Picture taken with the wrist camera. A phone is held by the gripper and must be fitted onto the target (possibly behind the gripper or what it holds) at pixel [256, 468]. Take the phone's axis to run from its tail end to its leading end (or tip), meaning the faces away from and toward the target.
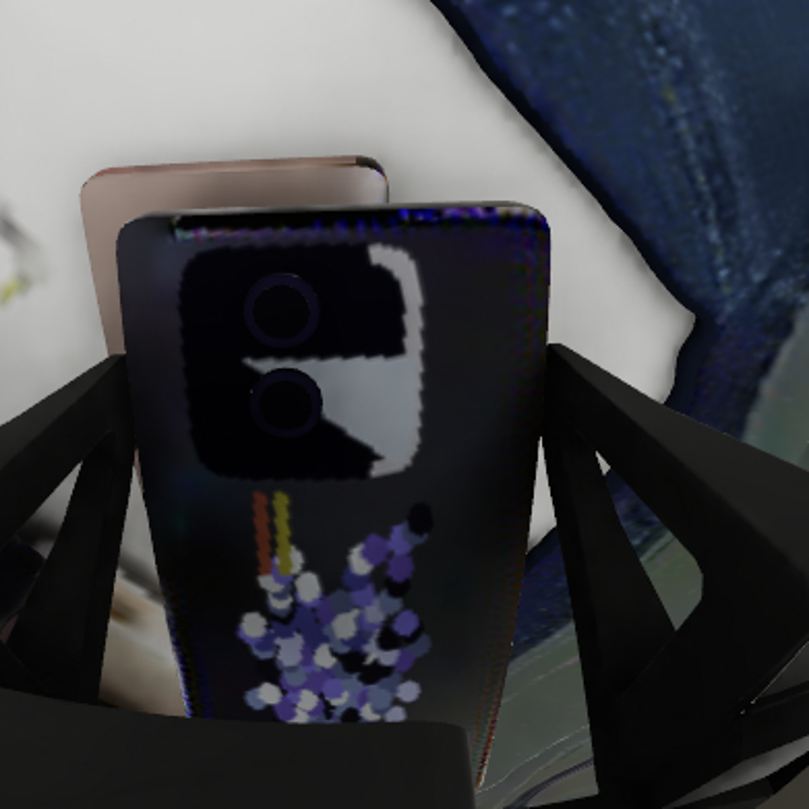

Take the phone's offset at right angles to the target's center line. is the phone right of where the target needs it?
yes
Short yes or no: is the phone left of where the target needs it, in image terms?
No
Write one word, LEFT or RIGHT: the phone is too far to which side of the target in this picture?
RIGHT
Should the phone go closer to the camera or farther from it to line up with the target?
Farther
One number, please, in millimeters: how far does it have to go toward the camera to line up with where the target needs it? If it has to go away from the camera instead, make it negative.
-2.7 mm
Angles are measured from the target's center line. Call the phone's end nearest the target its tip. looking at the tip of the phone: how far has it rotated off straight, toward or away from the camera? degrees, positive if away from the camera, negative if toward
+13°
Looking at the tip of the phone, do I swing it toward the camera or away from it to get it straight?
Toward
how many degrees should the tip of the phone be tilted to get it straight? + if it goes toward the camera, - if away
+13°
